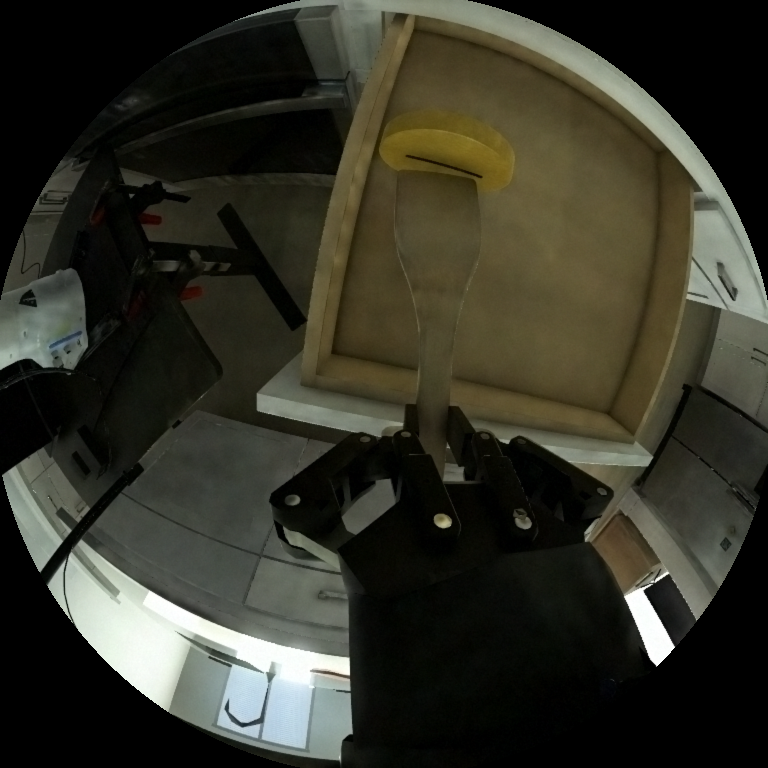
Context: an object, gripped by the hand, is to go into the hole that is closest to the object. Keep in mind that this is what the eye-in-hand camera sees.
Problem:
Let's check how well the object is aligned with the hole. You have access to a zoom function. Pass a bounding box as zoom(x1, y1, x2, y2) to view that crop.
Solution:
zoom(220, 90, 590, 460)
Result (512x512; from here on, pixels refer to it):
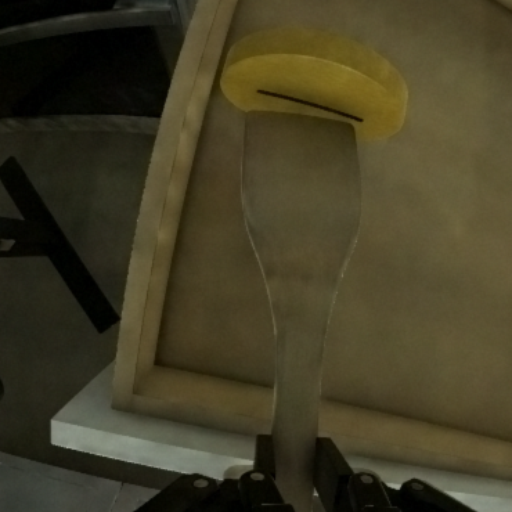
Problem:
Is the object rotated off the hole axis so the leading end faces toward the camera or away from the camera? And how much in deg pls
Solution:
away, 17°
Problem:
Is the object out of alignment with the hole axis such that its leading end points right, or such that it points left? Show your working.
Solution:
Leading end at [301, 114]
50 mm back along its center line: [302, 188]
If it were straight, that would be at [282, 194]
The difference has a component of 17.8 px right
At about 1.96 px/mm, that's 17.8 / 1.96 = 9.1 mm
Its tail end leans asin(9.1 / 50) = 10° that way, so its leading end points left
Answer: left
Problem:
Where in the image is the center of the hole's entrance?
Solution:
[311, 104]
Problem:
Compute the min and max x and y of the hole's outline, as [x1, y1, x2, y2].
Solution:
[256, 89, 364, 122]
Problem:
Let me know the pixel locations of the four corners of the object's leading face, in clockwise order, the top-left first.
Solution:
[251, 108], [349, 121], [348, 124], [250, 111]
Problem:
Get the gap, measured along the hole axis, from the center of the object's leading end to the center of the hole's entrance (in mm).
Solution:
9.8 mm
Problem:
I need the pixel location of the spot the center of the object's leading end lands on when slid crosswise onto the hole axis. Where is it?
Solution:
[308, 118]
